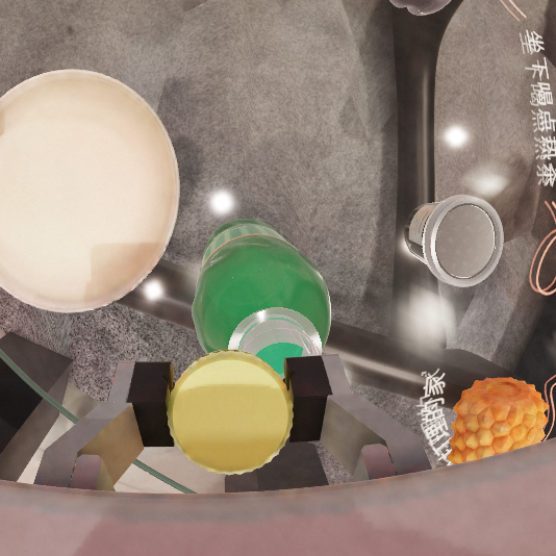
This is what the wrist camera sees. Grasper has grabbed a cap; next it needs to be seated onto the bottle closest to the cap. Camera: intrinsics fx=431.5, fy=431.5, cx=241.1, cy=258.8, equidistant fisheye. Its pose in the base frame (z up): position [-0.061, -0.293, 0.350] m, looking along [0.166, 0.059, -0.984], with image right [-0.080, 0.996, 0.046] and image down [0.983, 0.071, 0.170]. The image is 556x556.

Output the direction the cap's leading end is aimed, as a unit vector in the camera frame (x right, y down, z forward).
[-0.03, 0.18, 0.98]
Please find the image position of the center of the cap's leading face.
[230, 404]
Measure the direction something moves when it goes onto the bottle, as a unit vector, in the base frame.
[0.00, 0.00, -1.00]
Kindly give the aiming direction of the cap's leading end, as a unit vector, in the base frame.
[0.34, 0.04, -0.94]
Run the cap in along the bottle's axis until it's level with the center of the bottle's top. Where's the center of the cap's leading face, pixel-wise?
[229, 381]
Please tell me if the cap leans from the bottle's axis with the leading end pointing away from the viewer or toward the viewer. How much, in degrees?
away, 20 degrees
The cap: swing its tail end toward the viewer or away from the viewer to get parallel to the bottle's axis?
away
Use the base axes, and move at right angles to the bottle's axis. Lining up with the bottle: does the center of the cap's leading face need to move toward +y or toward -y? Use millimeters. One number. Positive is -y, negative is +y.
-16.1
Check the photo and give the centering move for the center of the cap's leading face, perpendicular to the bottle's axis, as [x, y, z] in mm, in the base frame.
[-3.3, 16.1, 0.0]
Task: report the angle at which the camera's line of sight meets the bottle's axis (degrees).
26 degrees
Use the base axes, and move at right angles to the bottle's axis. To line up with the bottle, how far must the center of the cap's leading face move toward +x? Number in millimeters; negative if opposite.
-3.3
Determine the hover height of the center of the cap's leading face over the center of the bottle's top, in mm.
14.5 mm
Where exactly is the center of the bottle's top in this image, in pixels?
[281, 374]
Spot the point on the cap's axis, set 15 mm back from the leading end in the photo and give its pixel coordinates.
[230, 413]
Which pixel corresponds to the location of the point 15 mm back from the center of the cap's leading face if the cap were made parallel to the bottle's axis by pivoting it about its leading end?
[231, 433]
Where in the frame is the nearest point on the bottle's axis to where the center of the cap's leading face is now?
[288, 396]
